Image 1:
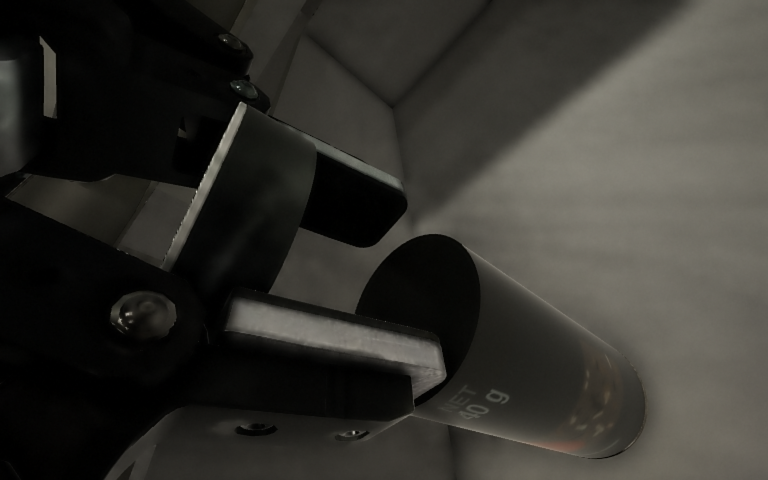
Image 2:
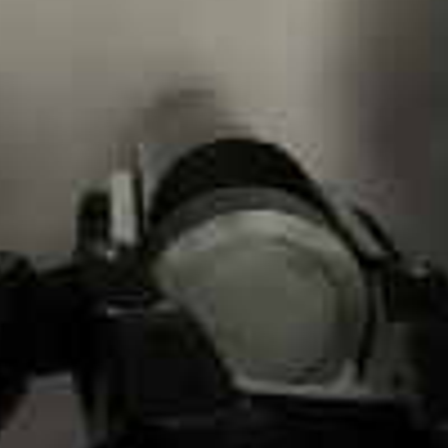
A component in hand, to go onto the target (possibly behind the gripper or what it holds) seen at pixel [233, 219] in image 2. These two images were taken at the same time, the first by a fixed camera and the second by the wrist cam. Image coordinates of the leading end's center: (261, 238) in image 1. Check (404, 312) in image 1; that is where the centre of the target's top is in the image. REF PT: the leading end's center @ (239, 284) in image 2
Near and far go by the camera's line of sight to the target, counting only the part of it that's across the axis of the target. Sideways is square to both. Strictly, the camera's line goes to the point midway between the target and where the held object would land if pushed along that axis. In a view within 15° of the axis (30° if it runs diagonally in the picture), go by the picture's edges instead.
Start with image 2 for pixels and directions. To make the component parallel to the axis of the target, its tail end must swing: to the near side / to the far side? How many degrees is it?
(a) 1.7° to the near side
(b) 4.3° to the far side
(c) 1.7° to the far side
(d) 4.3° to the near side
d

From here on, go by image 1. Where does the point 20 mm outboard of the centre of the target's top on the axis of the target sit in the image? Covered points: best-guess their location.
(332, 279)

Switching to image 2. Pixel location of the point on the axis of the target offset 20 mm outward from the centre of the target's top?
(247, 248)

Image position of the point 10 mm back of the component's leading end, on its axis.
(249, 310)

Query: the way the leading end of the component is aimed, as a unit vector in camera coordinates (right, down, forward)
[0.06, -0.28, 0.96]

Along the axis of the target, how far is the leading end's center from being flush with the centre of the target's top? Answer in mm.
35.0 mm

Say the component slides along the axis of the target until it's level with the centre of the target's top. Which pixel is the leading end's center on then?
(216, 226)

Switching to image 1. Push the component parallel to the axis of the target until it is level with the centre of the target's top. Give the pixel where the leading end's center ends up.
(396, 303)

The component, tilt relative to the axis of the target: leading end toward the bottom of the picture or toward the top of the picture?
Up
